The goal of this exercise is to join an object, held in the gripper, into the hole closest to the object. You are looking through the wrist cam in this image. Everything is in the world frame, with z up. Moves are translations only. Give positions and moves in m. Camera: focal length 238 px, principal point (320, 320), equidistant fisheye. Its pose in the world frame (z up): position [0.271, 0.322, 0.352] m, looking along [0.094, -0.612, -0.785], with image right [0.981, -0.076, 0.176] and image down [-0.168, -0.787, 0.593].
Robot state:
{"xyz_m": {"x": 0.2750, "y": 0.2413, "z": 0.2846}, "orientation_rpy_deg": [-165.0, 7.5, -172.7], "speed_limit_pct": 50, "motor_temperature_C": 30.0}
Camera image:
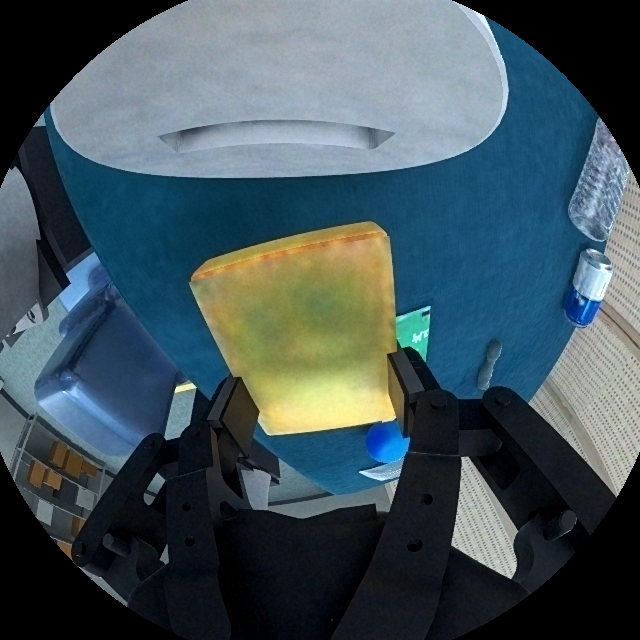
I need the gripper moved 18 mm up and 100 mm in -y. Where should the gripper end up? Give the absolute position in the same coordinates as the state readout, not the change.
{"x": 0.2750, "y": 0.1413, "z": 0.3026}
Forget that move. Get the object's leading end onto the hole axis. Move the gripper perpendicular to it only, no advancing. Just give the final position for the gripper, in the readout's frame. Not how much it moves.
{"x": 0.2734, "y": 0.2438, "z": 0.2923}
